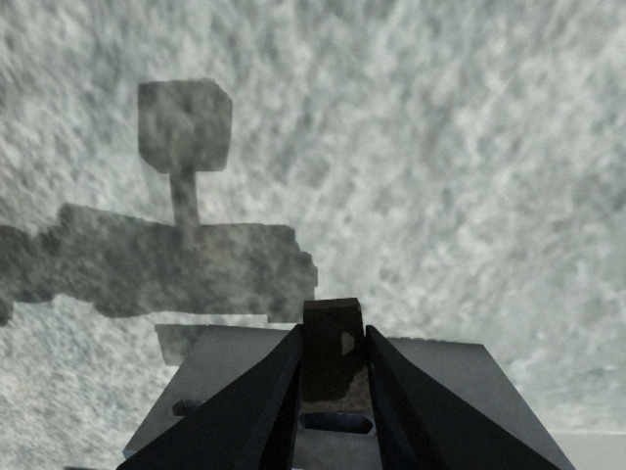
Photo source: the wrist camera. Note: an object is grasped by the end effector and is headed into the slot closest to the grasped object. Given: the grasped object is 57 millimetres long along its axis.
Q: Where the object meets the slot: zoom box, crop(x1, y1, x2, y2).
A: crop(260, 250, 480, 470)
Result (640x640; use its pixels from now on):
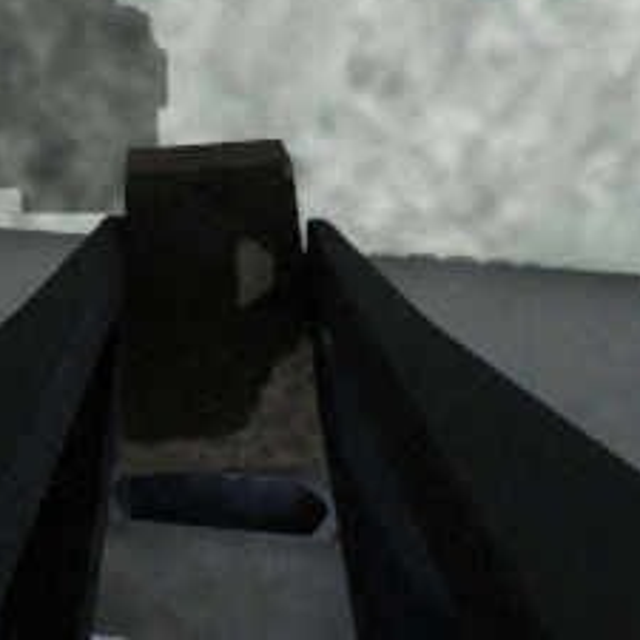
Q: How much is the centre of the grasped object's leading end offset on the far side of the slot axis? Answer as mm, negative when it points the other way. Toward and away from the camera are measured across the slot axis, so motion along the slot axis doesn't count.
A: 0.7
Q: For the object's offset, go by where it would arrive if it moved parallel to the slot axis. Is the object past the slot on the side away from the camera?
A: Yes
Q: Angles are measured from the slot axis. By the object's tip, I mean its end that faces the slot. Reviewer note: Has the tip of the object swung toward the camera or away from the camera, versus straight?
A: The tip has swung 9° toward the camera.
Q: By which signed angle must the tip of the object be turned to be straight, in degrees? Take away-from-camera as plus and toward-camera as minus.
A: +9°
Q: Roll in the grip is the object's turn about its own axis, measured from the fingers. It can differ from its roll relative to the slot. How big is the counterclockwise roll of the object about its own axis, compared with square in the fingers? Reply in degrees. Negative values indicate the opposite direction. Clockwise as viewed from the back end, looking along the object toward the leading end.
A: 5
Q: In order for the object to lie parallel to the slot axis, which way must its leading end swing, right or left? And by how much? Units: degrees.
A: Left, 6°
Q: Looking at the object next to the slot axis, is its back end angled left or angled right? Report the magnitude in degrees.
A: Left, 6°
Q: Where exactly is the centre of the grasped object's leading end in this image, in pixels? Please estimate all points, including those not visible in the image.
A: [224, 467]
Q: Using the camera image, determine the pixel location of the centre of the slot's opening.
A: [219, 500]
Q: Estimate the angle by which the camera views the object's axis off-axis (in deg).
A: 42°
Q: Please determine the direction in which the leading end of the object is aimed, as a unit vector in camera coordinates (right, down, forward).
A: [0.06, 0.98, 0.20]
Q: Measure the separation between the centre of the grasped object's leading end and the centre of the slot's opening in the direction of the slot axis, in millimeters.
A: 7.6 mm
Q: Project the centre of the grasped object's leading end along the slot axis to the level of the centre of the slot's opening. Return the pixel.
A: [221, 496]
